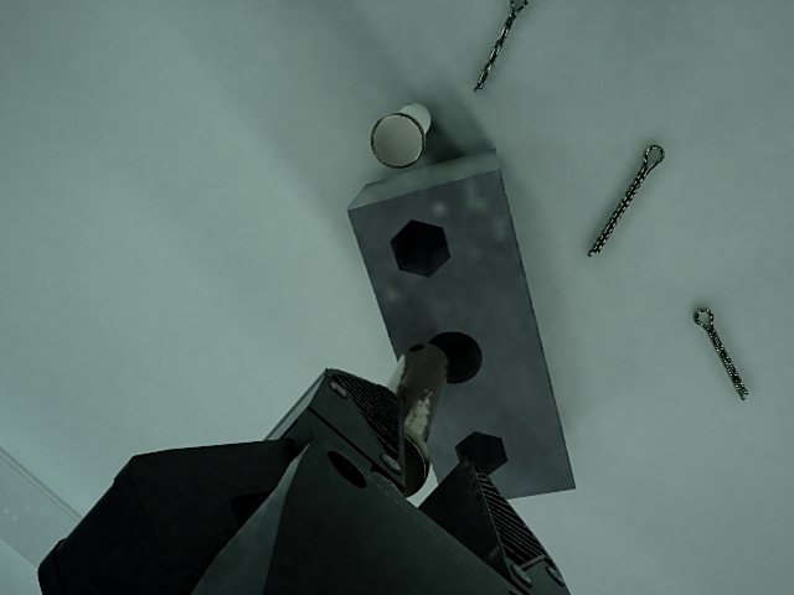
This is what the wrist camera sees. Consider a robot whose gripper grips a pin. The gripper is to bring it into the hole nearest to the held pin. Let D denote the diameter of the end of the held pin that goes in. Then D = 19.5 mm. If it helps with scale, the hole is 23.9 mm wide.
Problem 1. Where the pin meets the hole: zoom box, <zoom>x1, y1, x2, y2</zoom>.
<zoom>300, 270, 520, 490</zoom>
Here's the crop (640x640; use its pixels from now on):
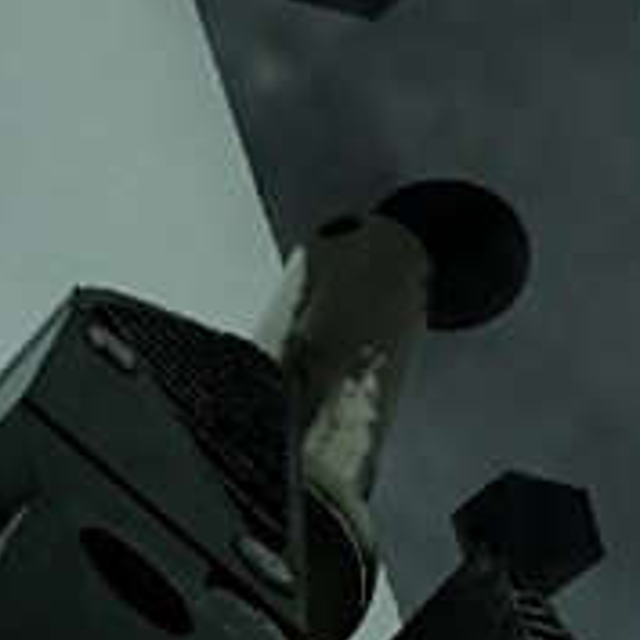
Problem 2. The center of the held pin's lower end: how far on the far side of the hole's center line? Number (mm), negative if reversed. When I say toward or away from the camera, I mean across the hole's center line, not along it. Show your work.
Leading end at [363, 277], hole at [444, 256]
Gap along the axis ≈ 14.4 mm
Pushed straight in, it lands at [371, 227]
Its miss has a component of 19.9 px closer to the camera
Scale that way ≈ 6.38 px/mm
Offset = 19.9 / 6.38 = 3.1 mm
Answer: -3.1
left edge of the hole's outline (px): [359, 246]
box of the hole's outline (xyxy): [359, 179, 530, 331]
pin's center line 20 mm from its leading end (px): [332, 350]
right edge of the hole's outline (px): [530, 266]
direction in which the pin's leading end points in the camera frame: [0.23, -0.34, 0.91]
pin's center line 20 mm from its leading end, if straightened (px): [351, 356]
